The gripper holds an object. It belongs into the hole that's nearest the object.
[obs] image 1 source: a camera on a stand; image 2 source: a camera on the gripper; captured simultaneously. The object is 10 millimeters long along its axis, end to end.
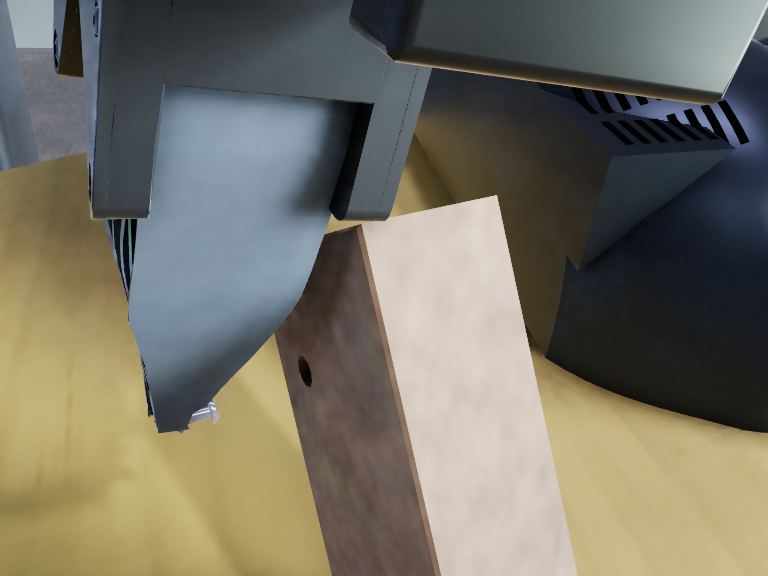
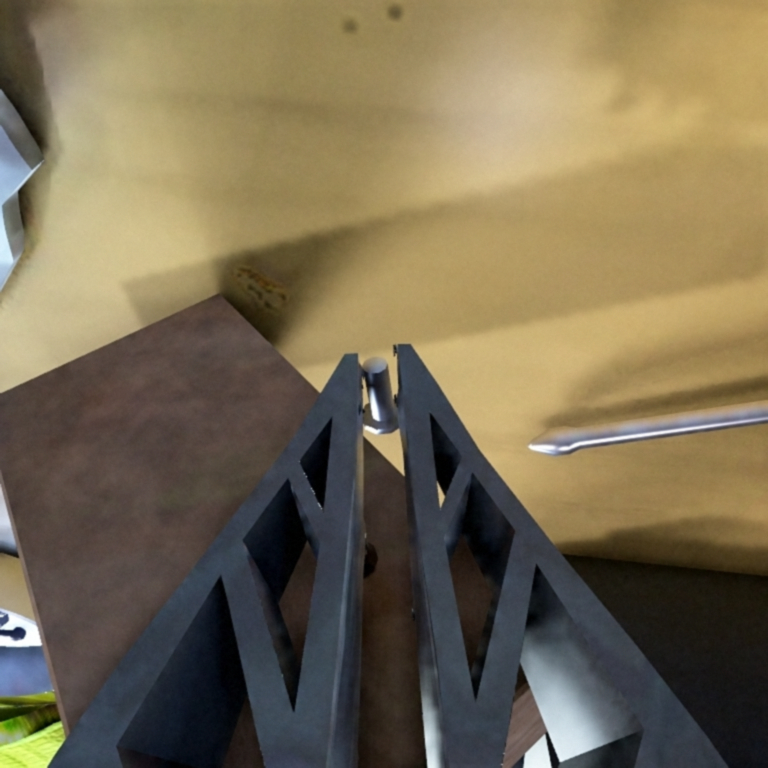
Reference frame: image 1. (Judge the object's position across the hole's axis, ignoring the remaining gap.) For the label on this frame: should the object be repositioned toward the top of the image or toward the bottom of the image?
Top
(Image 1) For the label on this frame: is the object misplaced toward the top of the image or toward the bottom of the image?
Bottom
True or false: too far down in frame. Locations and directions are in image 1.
True
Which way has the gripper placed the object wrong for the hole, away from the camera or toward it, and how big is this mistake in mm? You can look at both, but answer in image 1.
Away from the camera, 10 mm.
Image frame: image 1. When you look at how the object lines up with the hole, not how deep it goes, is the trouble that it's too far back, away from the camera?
Yes
